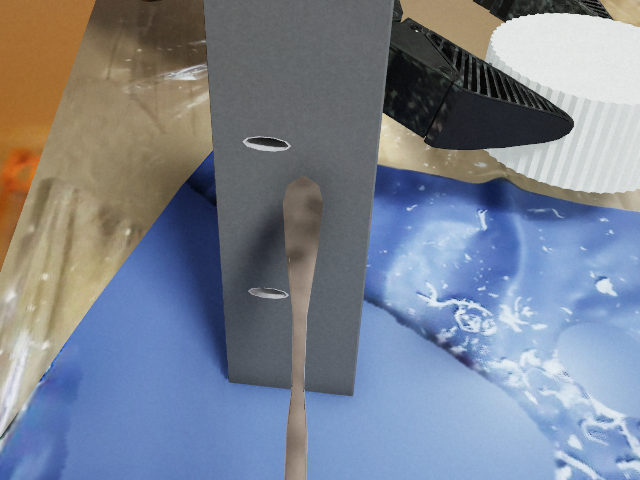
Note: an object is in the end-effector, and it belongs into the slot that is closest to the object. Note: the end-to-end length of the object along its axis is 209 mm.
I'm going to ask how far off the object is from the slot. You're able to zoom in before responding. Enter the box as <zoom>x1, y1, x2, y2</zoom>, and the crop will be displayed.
<zoom>190, 50, 430, 290</zoom>
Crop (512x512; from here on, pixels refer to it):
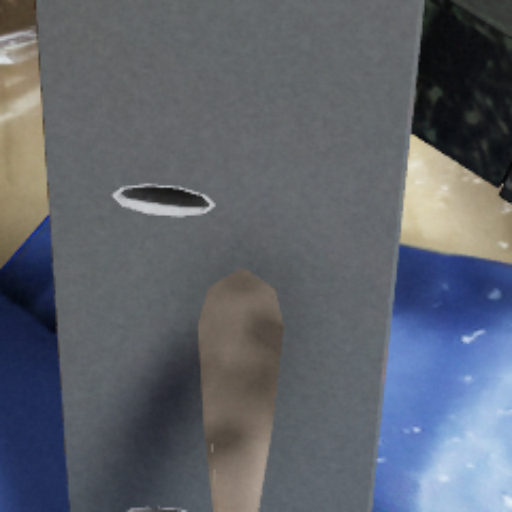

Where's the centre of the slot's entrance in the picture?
(163, 200)

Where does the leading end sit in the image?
(242, 271)

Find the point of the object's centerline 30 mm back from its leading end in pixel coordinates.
(237, 469)

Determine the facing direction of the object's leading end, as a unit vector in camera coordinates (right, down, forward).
[0.00, -0.74, 0.68]

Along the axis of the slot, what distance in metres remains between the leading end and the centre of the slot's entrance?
0.011 m

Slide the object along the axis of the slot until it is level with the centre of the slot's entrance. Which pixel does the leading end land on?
(253, 221)

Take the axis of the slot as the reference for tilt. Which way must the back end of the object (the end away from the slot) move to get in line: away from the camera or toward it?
Toward it

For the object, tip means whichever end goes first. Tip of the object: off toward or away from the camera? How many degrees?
Toward, 6°

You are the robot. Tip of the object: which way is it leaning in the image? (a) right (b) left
b

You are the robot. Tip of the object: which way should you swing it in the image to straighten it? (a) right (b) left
a
